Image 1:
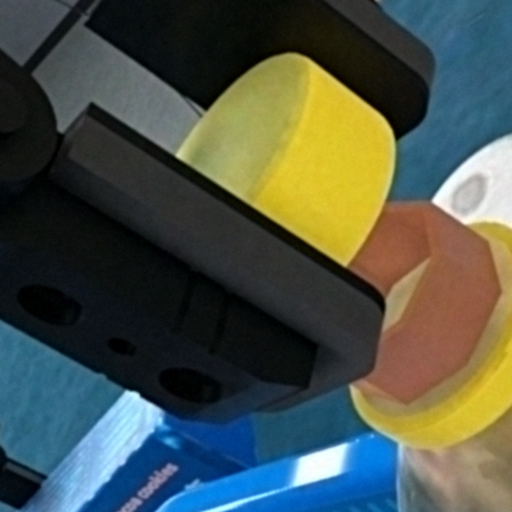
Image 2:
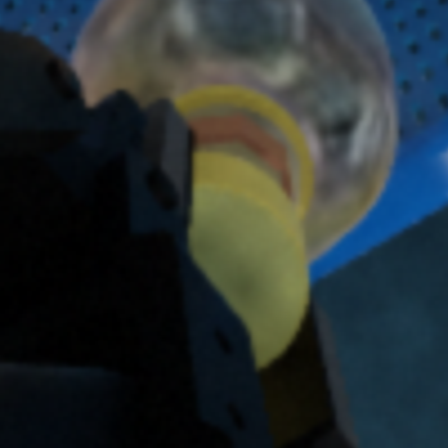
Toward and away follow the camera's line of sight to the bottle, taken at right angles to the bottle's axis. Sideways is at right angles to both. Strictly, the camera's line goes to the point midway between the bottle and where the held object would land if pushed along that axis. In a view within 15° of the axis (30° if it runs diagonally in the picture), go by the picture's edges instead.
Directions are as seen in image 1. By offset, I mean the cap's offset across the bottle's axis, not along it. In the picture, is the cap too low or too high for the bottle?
It's too high in the picture.

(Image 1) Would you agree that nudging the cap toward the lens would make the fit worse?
Yes

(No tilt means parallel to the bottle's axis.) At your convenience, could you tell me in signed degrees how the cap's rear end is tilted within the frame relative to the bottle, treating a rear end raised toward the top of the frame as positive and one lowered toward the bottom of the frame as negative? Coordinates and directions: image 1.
+2°

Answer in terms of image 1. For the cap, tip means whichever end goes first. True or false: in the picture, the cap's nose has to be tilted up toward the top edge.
True
